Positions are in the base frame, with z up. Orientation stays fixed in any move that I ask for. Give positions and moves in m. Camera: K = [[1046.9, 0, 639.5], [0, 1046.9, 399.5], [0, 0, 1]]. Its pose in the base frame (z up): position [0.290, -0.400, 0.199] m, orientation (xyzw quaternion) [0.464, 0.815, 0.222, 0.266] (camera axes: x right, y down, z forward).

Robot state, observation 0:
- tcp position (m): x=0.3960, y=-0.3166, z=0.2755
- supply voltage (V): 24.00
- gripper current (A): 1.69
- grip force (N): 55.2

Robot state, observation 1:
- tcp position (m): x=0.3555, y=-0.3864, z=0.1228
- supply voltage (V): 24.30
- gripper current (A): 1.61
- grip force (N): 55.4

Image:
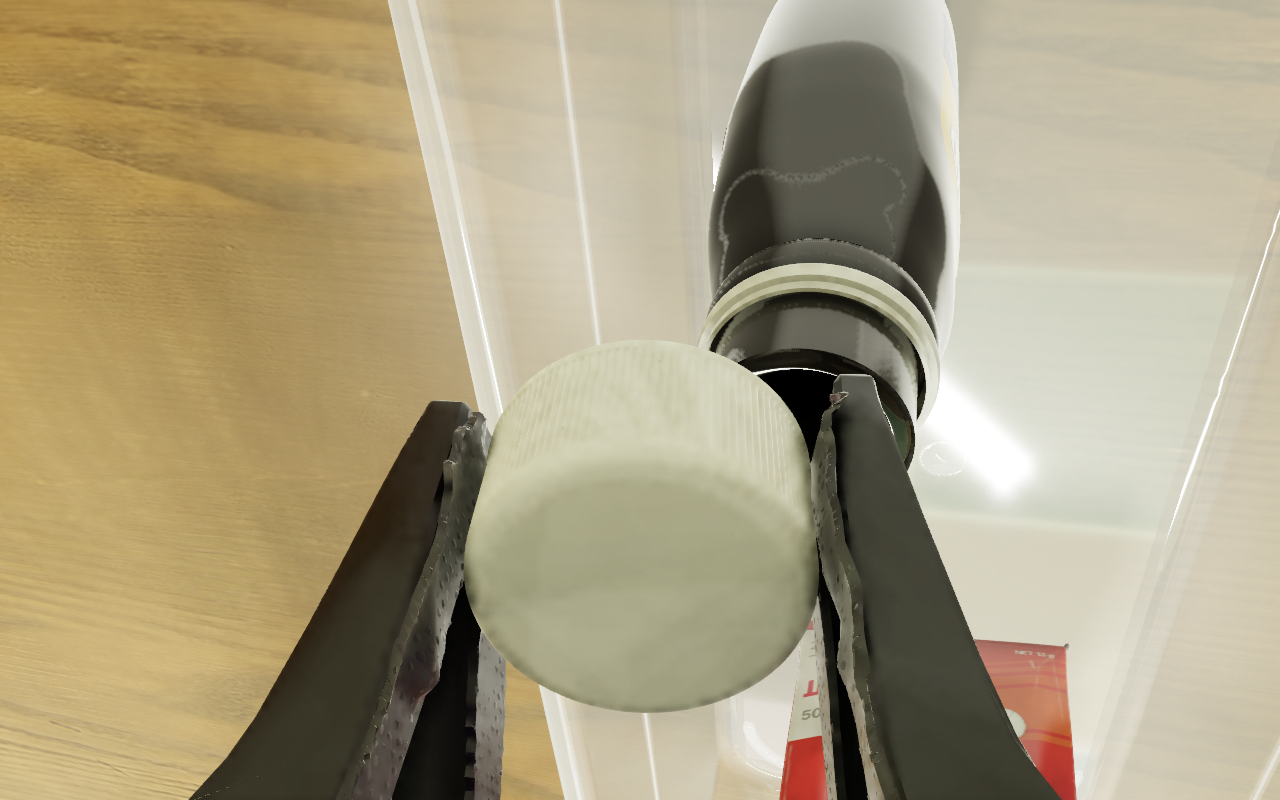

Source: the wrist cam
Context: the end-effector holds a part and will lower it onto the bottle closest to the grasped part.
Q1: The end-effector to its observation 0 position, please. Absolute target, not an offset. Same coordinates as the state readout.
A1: x=0.3960, y=-0.3166, z=0.2755
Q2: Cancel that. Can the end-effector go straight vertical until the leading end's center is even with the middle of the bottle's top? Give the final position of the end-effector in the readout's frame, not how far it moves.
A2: x=0.3555, y=-0.3864, z=0.1017
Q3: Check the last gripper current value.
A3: 1.61 A
